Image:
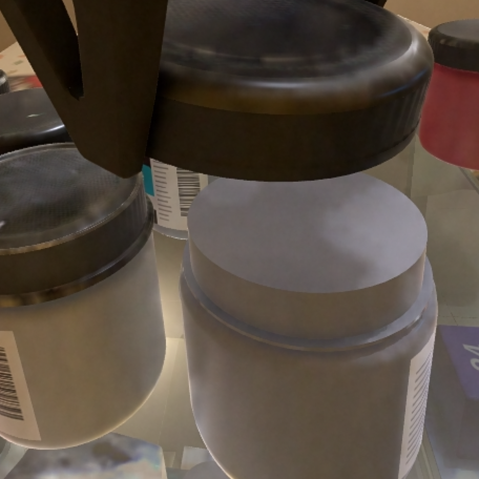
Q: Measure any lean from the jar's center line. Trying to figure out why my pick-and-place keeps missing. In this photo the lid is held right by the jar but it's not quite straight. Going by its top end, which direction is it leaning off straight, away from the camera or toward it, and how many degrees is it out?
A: Toward the camera, 6°
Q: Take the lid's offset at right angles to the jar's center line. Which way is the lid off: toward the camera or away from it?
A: Toward the camera, 16.6 mm.
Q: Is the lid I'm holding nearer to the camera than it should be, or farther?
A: It's nearer than it should be.
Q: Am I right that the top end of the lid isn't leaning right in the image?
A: No
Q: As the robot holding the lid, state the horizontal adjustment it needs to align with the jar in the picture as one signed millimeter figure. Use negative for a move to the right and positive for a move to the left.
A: -12.5 mm
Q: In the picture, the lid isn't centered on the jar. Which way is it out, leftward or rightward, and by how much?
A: Leftward, 12.5 mm
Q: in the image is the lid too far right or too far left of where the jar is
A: too far left
